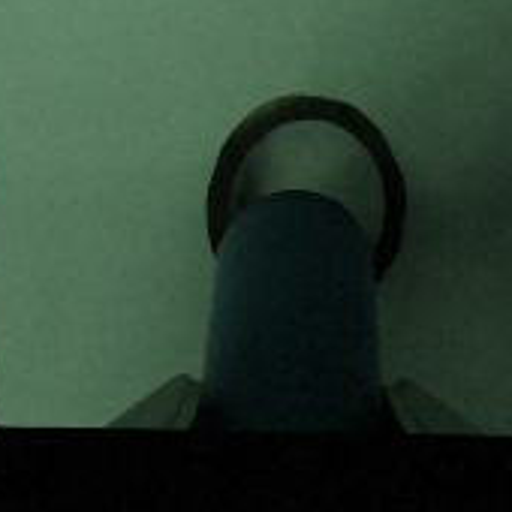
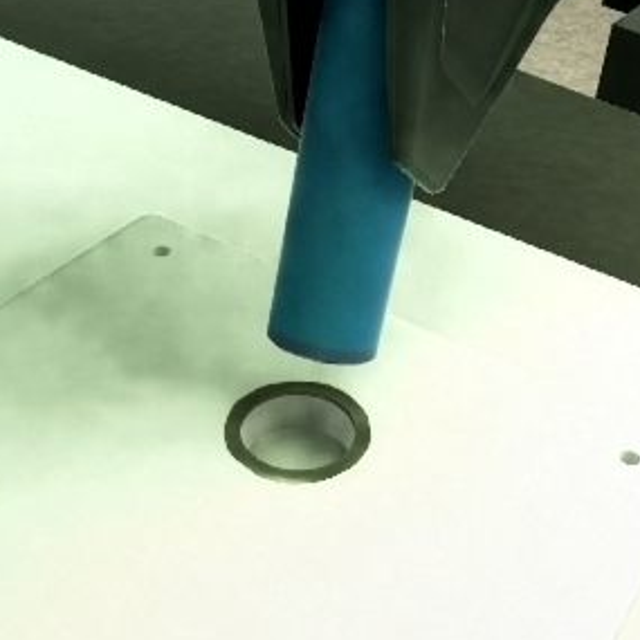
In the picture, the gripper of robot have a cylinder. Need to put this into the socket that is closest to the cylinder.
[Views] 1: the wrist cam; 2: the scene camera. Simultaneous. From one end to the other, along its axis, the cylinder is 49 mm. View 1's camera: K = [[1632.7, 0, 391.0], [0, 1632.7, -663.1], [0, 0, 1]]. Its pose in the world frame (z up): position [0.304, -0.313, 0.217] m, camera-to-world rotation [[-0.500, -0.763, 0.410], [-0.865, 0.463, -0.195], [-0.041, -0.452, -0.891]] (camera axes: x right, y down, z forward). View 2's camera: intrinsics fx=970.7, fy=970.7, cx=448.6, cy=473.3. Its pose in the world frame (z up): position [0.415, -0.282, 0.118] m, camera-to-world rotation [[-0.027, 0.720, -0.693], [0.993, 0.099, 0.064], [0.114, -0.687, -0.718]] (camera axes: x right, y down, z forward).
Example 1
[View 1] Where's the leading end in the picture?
(294, 269)
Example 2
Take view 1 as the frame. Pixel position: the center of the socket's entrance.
(306, 205)
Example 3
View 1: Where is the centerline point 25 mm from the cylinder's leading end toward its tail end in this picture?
(291, 415)
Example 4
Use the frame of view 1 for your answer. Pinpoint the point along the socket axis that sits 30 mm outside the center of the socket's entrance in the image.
(278, 213)
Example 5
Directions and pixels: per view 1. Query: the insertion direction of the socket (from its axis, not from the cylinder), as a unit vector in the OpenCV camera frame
[0.04, 0.45, 0.89]
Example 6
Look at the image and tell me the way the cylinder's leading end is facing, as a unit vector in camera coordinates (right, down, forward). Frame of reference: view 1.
[-0.05, 0.07, 1.00]
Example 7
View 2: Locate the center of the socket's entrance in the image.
(298, 428)
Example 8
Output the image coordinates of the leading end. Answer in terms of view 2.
(321, 346)
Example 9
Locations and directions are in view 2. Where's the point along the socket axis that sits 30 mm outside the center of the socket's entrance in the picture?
(298, 259)
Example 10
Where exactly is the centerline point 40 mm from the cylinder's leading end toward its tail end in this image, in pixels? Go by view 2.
(379, 52)
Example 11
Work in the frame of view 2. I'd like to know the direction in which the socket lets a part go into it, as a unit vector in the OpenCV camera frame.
[-0.11, 0.69, 0.72]
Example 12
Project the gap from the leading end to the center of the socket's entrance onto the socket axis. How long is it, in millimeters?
12 mm
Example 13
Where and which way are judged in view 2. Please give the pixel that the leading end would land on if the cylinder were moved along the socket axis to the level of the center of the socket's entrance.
(320, 409)
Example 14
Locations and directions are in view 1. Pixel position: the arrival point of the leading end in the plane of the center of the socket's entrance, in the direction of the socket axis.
(305, 262)
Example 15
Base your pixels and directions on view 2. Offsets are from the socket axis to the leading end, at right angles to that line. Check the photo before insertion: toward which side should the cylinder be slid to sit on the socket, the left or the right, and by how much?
The left, 3 mm
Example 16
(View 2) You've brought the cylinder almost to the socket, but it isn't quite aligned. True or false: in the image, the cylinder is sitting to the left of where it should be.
False
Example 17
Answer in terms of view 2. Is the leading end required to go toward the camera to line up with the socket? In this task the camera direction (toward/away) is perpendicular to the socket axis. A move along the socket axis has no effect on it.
yes
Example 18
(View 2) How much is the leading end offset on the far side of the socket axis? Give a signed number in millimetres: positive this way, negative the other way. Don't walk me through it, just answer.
4
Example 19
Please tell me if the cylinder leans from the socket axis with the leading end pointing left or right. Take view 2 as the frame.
left
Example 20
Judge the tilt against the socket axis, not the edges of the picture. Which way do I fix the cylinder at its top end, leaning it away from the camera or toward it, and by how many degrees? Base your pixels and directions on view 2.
Toward the camera, 21.7°
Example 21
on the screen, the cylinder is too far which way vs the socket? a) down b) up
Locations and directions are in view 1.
a
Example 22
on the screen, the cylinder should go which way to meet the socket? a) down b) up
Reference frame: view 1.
b
